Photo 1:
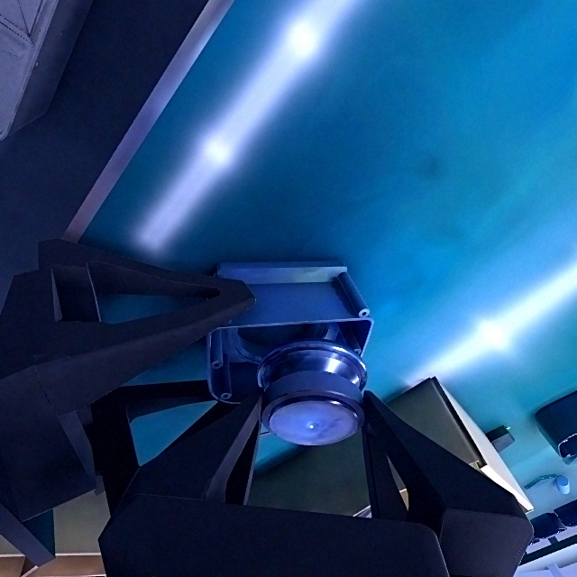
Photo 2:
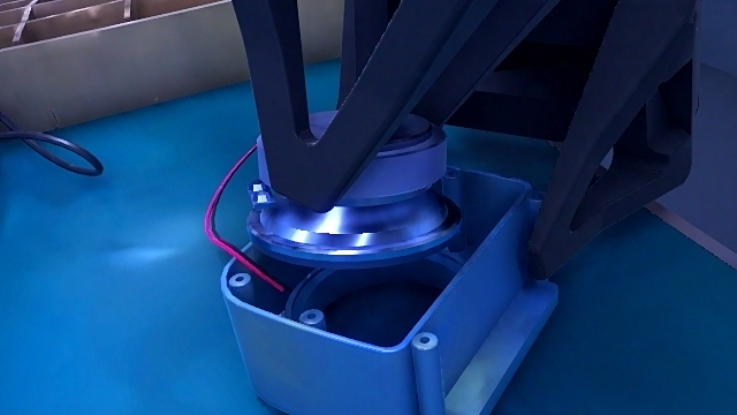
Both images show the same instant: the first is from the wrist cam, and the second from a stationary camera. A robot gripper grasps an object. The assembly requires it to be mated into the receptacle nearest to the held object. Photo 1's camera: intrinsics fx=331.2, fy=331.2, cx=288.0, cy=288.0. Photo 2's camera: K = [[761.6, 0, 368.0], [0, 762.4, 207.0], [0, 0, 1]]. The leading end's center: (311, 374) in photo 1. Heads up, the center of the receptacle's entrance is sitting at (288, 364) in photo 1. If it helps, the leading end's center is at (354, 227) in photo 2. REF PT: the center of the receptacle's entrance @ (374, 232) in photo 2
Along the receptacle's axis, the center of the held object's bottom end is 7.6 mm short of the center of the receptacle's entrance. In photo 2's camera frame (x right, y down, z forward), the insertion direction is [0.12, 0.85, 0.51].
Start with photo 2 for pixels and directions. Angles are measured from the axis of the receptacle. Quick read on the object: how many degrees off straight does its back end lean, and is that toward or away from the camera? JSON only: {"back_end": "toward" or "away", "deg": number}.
{"back_end": "away", "deg": 12}

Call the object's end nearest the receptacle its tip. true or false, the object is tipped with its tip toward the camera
true

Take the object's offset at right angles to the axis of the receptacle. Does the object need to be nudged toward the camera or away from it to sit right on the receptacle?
Away from it

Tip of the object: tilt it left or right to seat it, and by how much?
Right by 6°

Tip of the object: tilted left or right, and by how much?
Left by 6°
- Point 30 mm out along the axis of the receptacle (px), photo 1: (303, 419)
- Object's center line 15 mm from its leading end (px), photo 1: (312, 401)
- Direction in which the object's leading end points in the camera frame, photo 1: [0.02, -0.64, 0.77]
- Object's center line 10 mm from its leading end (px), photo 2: (353, 189)
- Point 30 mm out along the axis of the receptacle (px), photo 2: (360, 130)
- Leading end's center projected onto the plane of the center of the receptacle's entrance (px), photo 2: (358, 252)
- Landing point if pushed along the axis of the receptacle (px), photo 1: (307, 361)

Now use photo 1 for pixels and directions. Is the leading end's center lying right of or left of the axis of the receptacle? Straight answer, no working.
Right

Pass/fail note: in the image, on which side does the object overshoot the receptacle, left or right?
Right
